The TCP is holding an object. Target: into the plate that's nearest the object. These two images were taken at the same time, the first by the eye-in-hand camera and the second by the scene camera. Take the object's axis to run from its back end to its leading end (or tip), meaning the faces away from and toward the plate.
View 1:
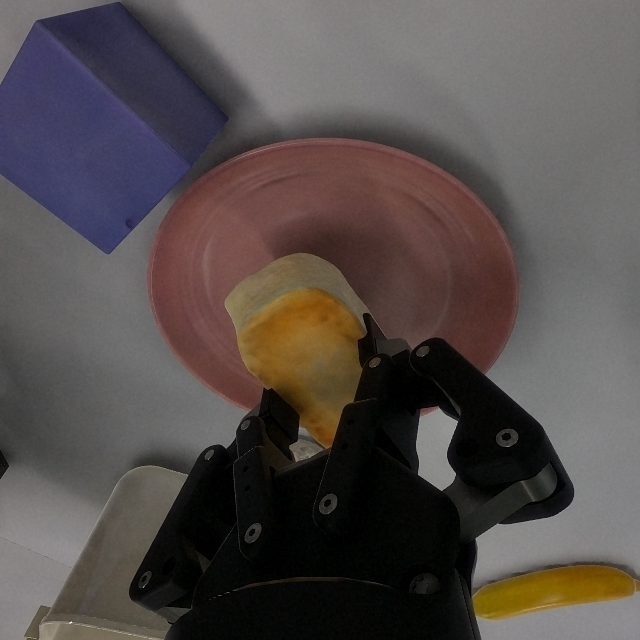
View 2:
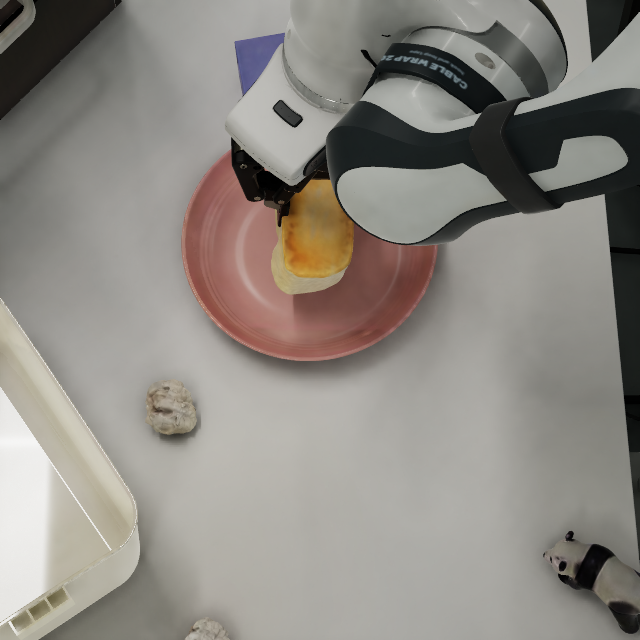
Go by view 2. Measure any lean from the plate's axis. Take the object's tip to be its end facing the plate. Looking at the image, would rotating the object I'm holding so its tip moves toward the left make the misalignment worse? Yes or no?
Yes
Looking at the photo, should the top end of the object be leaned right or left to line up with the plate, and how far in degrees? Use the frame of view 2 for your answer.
Left, 10°
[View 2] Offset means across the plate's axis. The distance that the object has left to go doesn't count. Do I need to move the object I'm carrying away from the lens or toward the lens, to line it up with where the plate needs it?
I need to move it toward the lens.
